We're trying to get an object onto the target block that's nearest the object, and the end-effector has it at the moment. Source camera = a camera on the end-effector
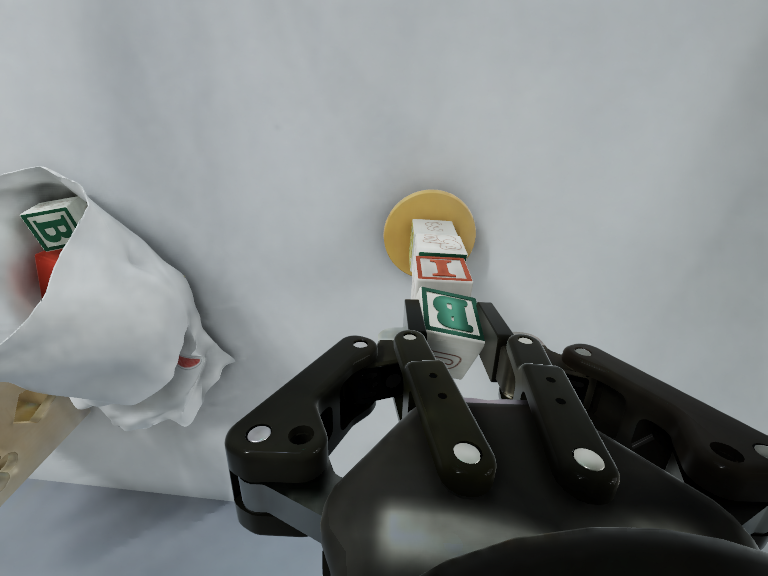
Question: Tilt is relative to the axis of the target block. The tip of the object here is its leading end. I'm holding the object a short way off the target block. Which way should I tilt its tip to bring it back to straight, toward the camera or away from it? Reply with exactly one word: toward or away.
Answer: away
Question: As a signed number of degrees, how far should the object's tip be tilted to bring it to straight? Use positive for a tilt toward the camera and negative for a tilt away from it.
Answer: -10°
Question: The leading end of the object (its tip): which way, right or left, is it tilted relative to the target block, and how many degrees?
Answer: Right, 2°
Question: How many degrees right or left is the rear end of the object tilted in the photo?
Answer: 2° left.
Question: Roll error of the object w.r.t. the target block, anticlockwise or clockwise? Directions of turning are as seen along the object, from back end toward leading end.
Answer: Clockwise
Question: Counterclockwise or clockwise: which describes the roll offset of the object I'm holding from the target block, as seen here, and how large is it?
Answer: Clockwise, 12°.
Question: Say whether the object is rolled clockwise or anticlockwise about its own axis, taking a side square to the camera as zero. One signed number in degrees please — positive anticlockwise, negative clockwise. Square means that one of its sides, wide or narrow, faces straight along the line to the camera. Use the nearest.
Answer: -25
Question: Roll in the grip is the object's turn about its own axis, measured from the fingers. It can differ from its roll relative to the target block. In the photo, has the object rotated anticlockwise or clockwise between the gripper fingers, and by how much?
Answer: It has rotated 13° clockwise between the fingers.
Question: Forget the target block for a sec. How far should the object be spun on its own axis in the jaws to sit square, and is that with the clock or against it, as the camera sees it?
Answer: 13 degrees against the clock
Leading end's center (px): [438, 312]
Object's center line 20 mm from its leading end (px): [442, 340]
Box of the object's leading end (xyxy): [403, 285, 476, 335]
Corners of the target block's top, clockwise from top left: [416, 278], [474, 281], [465, 328], [412, 325]
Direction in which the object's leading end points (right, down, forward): [0.03, -0.64, 0.77]
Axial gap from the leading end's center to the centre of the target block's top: 7 mm
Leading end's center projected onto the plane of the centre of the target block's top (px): [437, 305]
